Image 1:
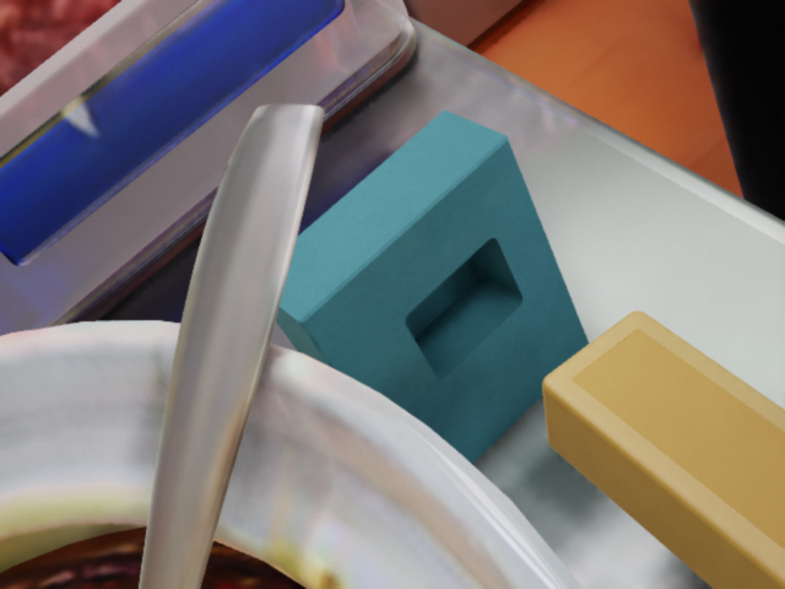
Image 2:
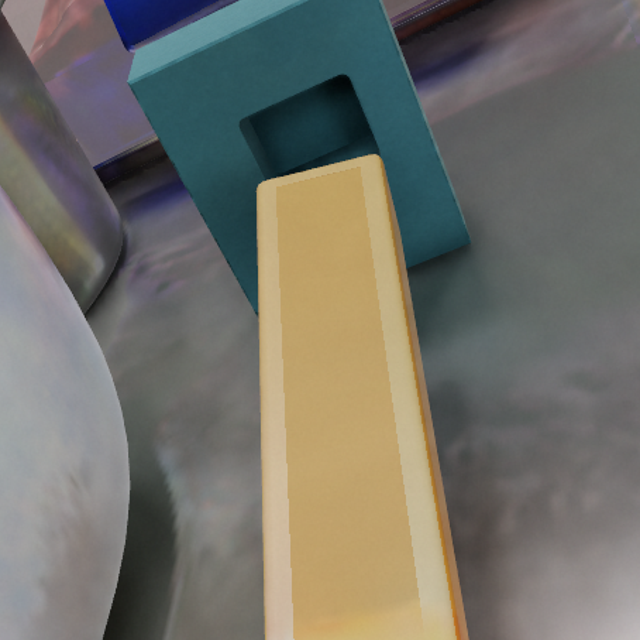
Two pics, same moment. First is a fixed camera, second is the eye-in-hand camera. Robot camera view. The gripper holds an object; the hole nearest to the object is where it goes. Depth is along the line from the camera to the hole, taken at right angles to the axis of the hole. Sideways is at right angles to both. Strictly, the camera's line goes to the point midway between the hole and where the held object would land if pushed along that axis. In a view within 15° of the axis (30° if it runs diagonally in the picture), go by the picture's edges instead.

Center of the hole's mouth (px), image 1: (466, 309)
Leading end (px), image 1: (588, 374)
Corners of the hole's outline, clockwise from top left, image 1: (402, 319), (494, 234), (524, 301), (439, 382)
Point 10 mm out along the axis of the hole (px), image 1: (497, 329)
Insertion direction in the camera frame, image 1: [-0.58, -0.39, 0.71]
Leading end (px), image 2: (328, 206)
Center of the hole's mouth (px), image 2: (310, 139)
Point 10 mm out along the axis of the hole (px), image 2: (312, 158)
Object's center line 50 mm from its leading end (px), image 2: (345, 377)
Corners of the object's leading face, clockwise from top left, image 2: (254, 179), (378, 148), (399, 231), (282, 259)
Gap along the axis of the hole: 33.7 mm
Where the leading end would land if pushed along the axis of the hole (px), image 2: (321, 138)
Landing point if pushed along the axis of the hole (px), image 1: (476, 304)
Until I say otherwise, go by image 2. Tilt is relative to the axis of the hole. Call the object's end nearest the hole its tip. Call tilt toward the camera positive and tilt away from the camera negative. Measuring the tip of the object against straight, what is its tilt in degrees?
+9°
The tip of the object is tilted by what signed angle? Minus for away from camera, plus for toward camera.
+9°
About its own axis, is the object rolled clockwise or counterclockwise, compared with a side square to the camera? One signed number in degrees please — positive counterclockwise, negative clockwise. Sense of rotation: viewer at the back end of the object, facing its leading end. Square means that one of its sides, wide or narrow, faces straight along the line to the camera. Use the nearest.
9
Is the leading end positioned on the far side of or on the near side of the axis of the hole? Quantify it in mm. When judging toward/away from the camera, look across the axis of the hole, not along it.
0.0 mm
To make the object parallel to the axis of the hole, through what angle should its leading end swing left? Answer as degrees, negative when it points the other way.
0
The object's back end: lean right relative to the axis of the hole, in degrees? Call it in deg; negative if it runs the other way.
0
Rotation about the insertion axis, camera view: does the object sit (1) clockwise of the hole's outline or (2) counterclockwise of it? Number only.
1
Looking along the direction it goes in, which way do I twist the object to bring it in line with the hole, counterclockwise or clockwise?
Twist it 9° counterclockwise.
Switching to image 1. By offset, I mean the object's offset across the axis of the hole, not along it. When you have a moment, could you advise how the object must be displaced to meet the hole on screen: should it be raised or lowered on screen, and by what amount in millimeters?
Lowered, 2.0 mm
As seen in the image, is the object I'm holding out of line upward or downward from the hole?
upward
